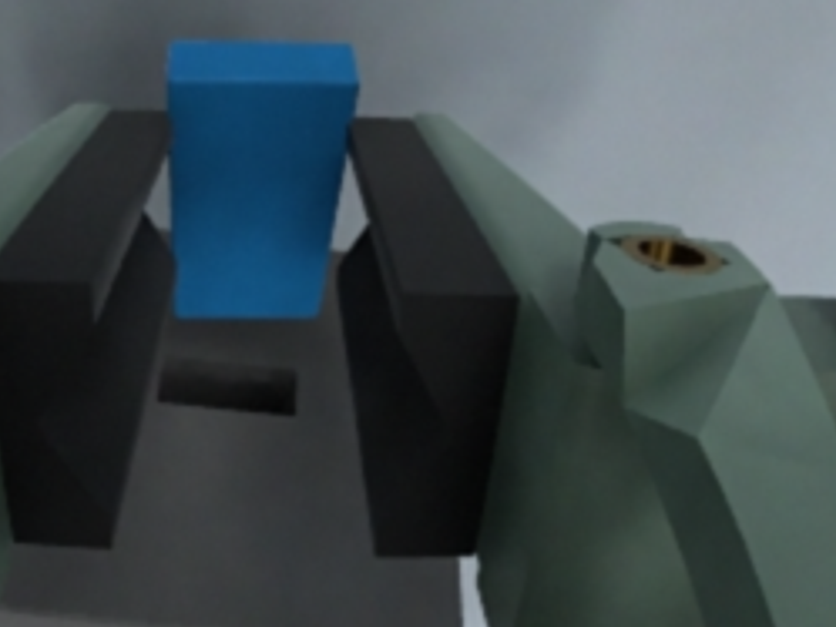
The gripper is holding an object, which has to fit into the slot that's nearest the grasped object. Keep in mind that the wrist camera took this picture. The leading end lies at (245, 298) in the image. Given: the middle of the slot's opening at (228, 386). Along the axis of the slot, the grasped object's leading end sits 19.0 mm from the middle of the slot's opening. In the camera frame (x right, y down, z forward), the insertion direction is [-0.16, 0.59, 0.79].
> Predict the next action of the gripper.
Swing the object's tail end 5.1° to the right, pivoting on its leading end. Roll it 4.4° clockwise, as seen from its tail end. Move the object 3.7 mm nearer to the camera. Then push it straight in.

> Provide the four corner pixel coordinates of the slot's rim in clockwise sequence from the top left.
(161, 355), (297, 370), (296, 416), (156, 402)

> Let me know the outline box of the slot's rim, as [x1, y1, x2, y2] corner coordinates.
[156, 355, 297, 416]

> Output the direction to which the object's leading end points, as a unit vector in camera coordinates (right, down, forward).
[-0.07, 0.60, 0.80]

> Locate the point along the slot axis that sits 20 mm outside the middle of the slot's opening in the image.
(244, 315)

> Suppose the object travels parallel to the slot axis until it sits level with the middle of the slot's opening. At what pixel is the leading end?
(230, 366)

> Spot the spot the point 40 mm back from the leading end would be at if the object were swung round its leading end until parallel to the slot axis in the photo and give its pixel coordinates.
(293, 91)

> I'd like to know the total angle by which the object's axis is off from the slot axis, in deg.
5.2°
